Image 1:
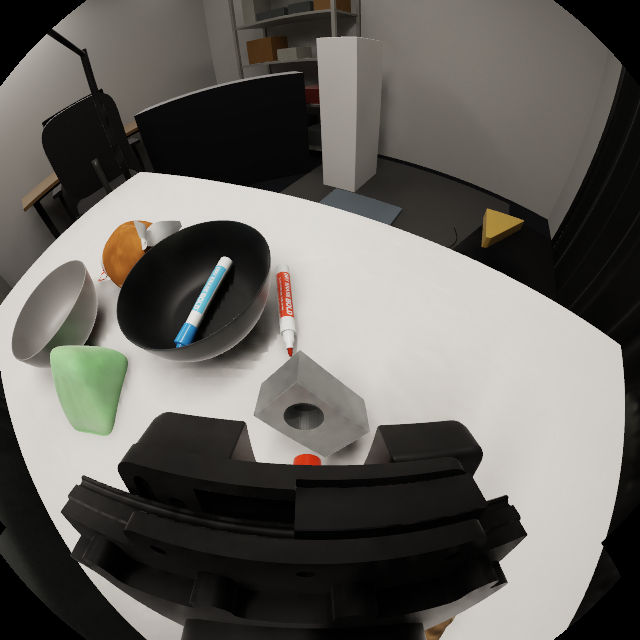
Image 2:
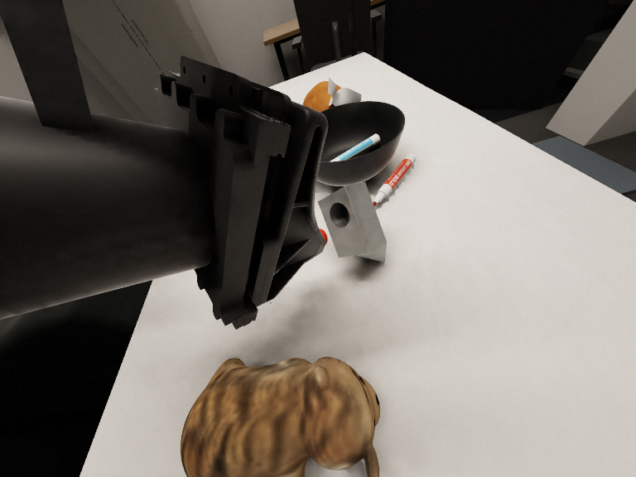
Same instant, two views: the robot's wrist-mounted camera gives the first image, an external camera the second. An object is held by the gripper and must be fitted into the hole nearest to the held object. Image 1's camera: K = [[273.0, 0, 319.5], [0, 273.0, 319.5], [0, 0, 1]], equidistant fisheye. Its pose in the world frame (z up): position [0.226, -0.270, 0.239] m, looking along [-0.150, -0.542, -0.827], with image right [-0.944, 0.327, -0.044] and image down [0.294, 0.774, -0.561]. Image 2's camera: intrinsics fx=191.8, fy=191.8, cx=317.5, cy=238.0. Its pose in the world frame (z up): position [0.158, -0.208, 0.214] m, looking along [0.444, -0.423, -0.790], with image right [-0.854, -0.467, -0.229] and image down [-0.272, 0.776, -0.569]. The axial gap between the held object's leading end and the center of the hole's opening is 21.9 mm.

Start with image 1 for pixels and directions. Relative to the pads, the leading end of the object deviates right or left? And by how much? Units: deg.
Unclear from this view: somewhere between 28.0° left and 31.0° right. A closer look or another angle would help.
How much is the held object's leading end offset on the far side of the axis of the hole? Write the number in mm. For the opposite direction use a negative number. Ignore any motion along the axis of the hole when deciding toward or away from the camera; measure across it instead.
+16
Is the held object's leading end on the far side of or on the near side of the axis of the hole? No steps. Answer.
far side
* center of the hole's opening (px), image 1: (303, 417)
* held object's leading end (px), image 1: (307, 461)
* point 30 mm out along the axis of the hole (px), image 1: (301, 457)
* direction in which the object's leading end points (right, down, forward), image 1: [0.00, -0.46, 0.89]
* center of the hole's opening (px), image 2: (339, 215)
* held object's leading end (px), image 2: (321, 236)
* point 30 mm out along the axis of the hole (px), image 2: (316, 223)
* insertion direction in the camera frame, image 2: [0.73, -0.30, 0.62]
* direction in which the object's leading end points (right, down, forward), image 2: [0.73, -0.31, 0.61]
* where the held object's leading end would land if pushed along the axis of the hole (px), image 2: (336, 230)
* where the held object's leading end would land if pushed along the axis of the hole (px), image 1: (308, 433)
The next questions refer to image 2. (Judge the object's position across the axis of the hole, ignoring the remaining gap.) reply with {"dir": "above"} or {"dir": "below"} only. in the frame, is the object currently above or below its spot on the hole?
{"dir": "below"}
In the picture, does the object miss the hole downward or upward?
It misses downward in the picture.
